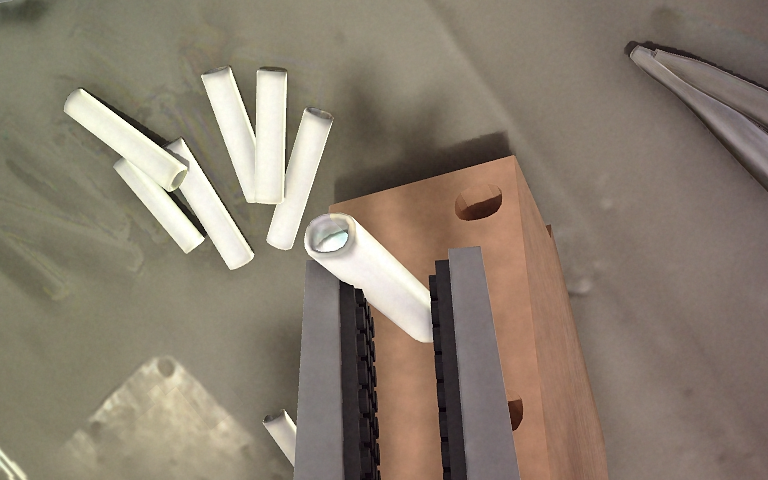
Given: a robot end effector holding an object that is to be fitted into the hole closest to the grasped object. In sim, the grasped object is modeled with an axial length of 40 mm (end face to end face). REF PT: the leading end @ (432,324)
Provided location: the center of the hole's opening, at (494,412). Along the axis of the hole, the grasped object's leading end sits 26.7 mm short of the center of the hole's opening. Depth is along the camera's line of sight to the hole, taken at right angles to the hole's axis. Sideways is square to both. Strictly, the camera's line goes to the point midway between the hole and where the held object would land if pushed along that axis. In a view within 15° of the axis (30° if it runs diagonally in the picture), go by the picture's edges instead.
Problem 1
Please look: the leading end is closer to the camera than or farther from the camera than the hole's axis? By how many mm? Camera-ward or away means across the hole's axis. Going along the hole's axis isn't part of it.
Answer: 4 mm farther
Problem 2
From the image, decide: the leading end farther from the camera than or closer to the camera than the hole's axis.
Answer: farther
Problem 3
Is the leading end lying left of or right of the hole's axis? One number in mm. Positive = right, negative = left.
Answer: -1
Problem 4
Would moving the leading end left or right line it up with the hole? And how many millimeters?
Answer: 1 mm right
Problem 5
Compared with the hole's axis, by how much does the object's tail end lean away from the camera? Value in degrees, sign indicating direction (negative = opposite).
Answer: -13
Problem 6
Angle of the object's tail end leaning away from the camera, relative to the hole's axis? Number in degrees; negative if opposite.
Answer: -13
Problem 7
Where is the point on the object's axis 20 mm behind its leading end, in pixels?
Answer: (387,285)
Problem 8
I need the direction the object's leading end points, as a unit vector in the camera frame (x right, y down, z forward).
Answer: [0.37, 0.37, 0.85]
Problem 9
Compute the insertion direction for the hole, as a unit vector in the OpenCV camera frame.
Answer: [0.38, 0.58, 0.72]
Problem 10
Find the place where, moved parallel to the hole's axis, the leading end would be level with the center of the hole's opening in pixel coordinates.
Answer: (481,398)
